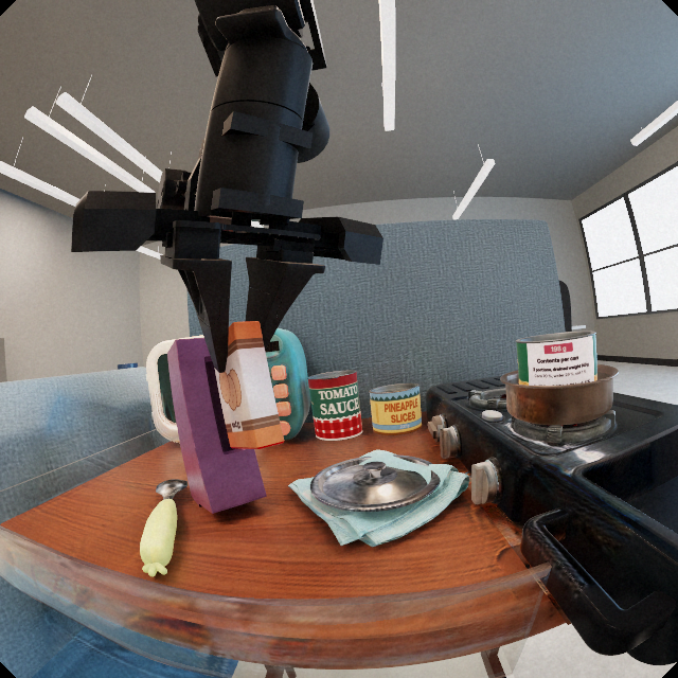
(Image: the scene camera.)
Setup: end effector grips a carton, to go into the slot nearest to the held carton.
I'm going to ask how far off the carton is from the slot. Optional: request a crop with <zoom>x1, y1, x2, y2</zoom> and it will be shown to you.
<zoom>150, 310, 330, 490</zoom>
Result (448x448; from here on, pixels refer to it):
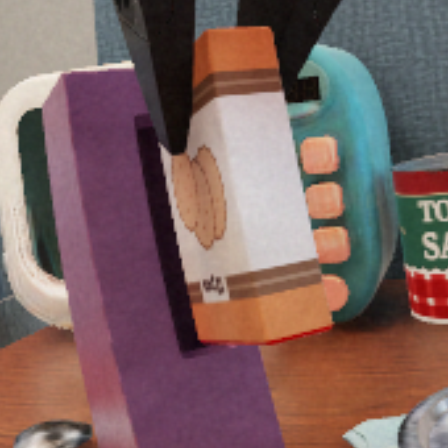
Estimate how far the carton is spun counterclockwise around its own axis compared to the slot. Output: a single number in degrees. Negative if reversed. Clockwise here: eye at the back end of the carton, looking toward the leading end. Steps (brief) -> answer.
Across its leading end, its midline runs from [178, 83] to [228, 337]
Matched to the slot, that would run from [177, 83] to [229, 337]
So it's rolled about 1° clockwise
Answer: -1
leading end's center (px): [200, 209]
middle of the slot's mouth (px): [184, 232]
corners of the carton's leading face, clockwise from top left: [149, 86], [206, 81], [256, 331], [198, 344]
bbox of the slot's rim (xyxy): [132, 109, 239, 360]
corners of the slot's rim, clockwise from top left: [132, 115], [190, 109], [239, 346], [182, 360]
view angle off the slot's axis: 19°
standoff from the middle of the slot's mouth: 19.1 mm
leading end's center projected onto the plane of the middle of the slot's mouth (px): [179, 217]
